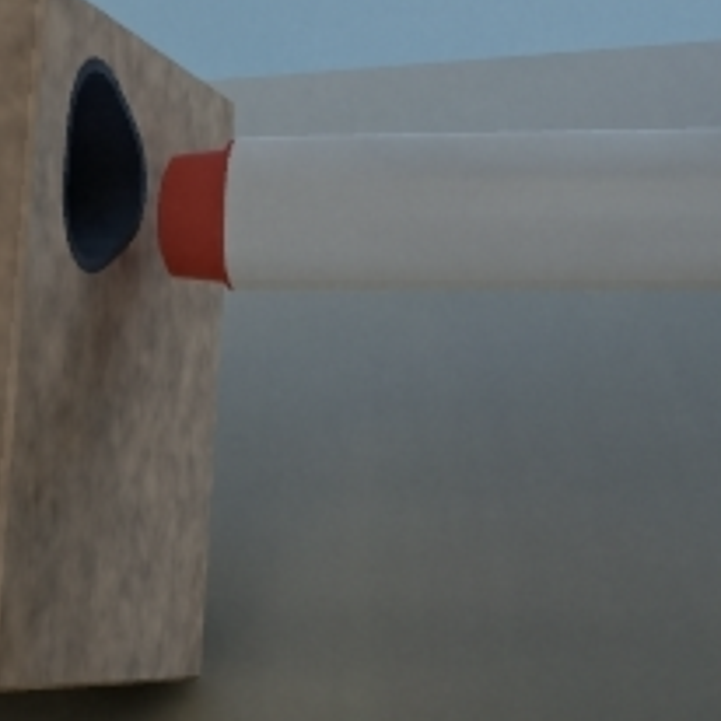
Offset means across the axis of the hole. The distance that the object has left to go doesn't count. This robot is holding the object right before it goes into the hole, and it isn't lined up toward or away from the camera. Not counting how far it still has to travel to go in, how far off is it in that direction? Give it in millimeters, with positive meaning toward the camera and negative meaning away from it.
-4.9 mm

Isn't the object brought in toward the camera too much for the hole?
No

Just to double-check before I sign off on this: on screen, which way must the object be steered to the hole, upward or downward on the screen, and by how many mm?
Upward, 3.9 mm

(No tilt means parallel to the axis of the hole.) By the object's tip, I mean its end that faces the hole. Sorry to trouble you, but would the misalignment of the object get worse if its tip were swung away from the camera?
No
